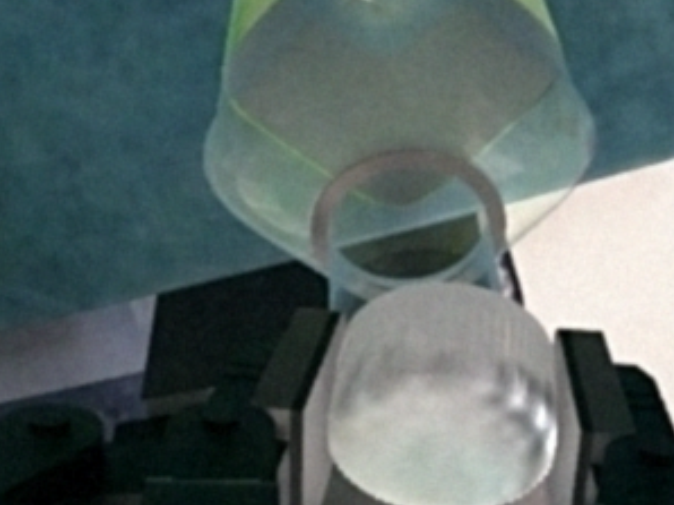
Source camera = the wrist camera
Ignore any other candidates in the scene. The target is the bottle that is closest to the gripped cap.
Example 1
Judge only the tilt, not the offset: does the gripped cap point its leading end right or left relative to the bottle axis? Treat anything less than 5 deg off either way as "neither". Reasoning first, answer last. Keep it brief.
Leading end at (447,360)
10 mm back along its center line: (443,410)
If it were straight, that would be at (454,410)
The difference has a component of 10.9 px left
At about 7.06 px/mm, that's 10.9 / 7.06 = 1.5 mm
Its back end leans asin(1.5 / 10) = 9° that way, so its leading end points right
So: right

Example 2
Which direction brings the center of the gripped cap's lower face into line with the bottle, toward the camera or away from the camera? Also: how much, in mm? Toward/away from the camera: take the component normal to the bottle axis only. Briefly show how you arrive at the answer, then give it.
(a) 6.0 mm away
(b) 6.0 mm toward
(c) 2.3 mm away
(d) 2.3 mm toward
Leading end at (447,360), bottle at (409,233)
Gap along the axis ≈ 23.5 mm
Pushed straight on, it lands at (433,258)
Its miss has a component of 28.0 px away from the camera
Scale that way ≈ 4.68 px/mm
Offset = 28.0 / 4.68 = 6.0 mm
So: b

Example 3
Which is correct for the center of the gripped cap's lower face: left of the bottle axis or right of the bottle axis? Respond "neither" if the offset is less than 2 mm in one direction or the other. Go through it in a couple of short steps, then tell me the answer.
Leading end at (447,360), bottle at (409,233)
Gap along the axis ≈ 23.5 mm
Pushed straight on, it lands at (433,258)
Its miss has a component of 21.6 px right
Scale that way ≈ 6.12 px/mm
Offset = 21.6 / 6.12 = 3.5 mm
So: right

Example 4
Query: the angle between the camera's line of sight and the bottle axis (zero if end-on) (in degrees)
39

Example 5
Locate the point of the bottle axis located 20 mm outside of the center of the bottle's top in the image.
(418,318)

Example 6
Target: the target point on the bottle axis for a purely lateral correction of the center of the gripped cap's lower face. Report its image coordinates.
(420,335)
